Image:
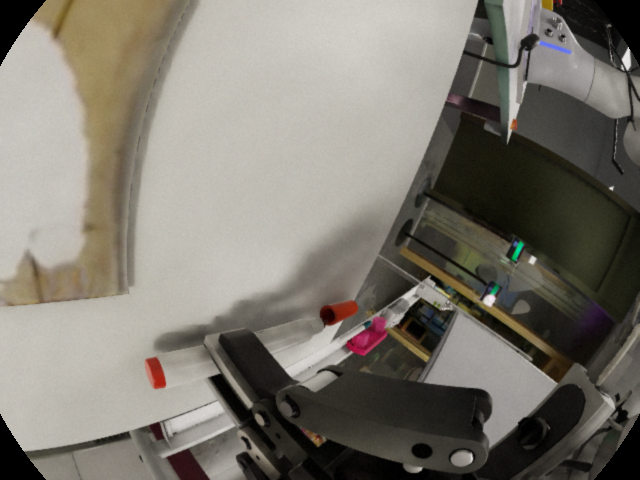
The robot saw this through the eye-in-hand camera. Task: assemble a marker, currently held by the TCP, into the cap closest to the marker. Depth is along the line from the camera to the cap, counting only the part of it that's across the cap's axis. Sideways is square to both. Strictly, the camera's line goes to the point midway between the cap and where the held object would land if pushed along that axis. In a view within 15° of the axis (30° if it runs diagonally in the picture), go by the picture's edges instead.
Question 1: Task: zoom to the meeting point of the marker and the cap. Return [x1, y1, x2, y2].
[280, 260, 380, 360]
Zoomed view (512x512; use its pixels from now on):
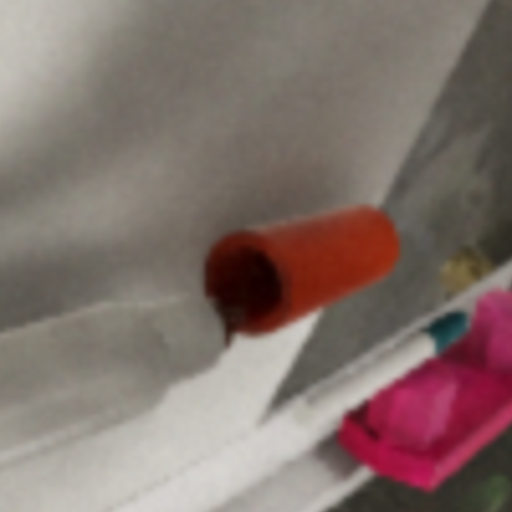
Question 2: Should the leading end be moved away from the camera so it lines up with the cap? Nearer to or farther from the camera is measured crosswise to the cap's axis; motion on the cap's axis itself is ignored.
yes
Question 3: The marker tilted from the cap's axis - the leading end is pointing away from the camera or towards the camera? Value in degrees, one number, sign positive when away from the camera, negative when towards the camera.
-0.6
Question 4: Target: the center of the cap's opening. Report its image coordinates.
(246, 285)
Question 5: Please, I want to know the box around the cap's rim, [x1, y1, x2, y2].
[213, 245, 279, 323]
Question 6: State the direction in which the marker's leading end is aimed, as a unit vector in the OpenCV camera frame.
[0.59, 0.04, 0.80]
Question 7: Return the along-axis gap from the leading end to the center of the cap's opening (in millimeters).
8.2 mm
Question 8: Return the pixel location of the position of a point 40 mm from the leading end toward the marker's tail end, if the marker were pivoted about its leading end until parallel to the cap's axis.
(52, 381)
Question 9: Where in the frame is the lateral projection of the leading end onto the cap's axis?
(213, 296)
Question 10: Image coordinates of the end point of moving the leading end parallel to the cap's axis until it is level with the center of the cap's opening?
(276, 301)
